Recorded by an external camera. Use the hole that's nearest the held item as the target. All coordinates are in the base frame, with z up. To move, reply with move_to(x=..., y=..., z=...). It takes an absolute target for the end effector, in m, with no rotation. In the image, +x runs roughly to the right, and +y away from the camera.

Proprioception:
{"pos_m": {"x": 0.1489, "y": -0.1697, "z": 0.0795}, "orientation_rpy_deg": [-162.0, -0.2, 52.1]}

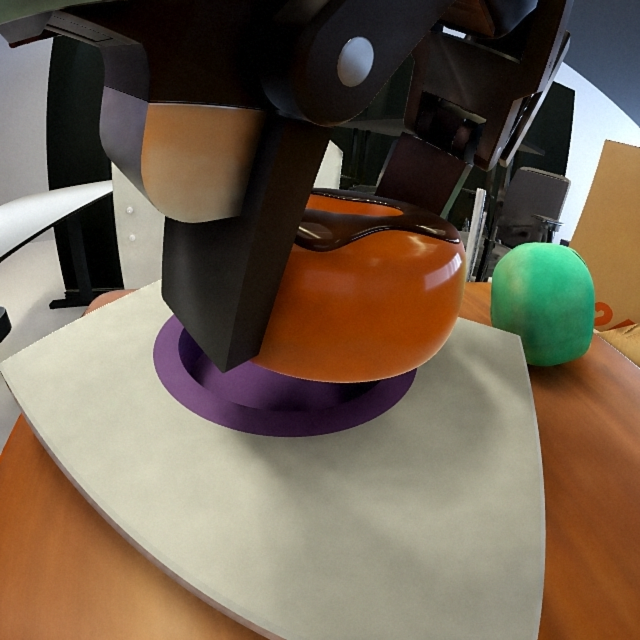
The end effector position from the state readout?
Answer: {"x": 0.1489, "y": -0.1697, "z": 0.0795}
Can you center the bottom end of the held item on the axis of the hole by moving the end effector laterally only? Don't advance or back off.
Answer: move_to(x=0.1387, y=-0.1614, z=0.0795)
